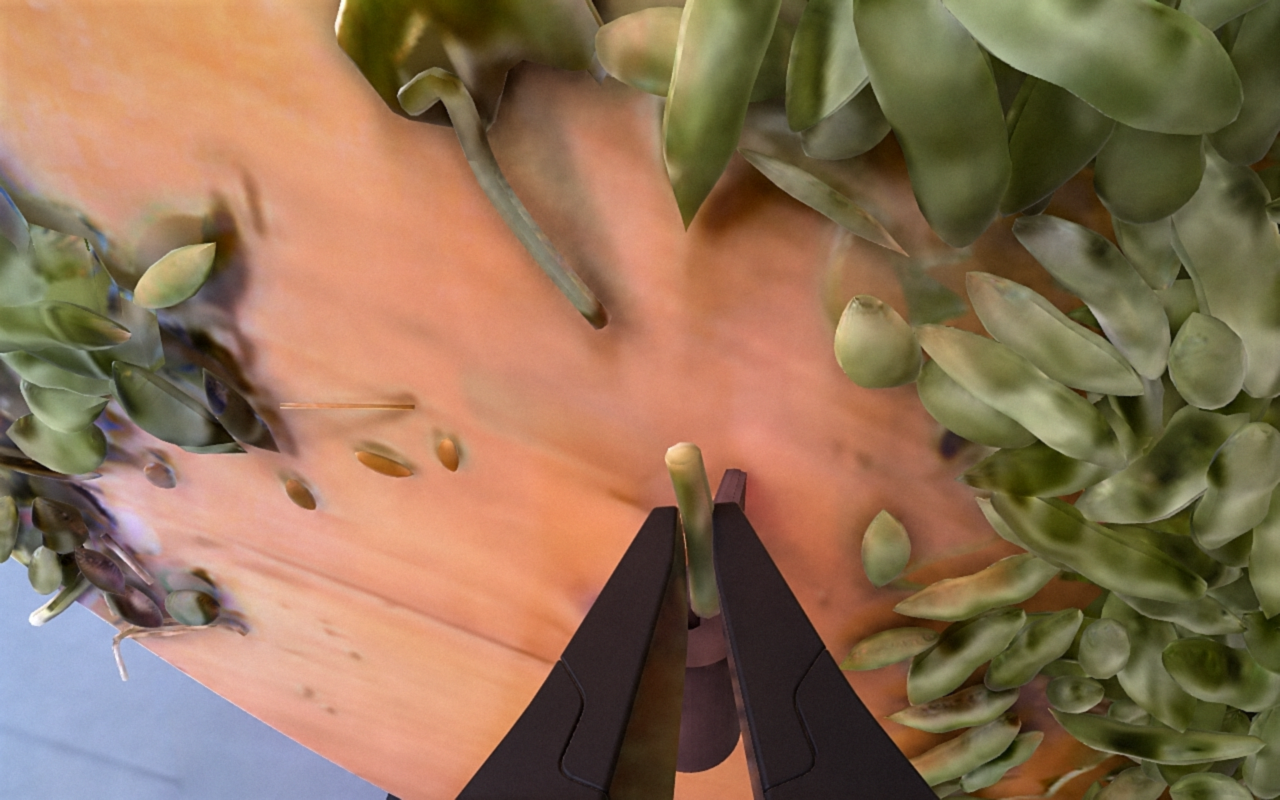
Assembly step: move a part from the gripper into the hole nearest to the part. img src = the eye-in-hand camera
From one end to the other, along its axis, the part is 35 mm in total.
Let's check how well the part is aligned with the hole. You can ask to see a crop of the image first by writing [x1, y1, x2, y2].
[580, 490, 860, 770]
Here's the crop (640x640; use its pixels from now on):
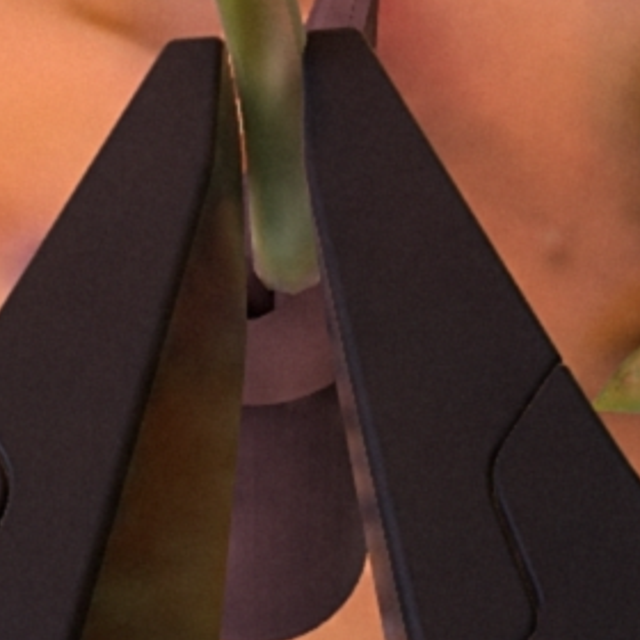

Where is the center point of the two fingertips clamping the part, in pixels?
[266, 84]

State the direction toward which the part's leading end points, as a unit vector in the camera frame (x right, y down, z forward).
[0.15, 0.82, 0.55]

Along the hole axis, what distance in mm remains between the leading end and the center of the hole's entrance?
7 mm

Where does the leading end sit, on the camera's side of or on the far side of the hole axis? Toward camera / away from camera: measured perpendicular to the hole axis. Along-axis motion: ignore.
Camera's side

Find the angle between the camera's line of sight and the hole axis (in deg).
39

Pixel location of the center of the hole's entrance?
[245, 287]

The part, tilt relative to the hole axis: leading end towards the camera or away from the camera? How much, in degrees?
1° away

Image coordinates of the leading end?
[289, 267]

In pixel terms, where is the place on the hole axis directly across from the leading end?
[245, 231]

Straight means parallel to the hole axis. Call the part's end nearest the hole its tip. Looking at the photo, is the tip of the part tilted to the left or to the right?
To the right.

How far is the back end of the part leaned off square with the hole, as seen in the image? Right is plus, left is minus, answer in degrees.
-7°

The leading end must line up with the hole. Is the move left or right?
Left

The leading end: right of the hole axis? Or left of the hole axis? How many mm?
3 mm right

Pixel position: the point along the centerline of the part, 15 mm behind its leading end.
[268, 128]

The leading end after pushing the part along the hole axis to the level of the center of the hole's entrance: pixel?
[288, 323]
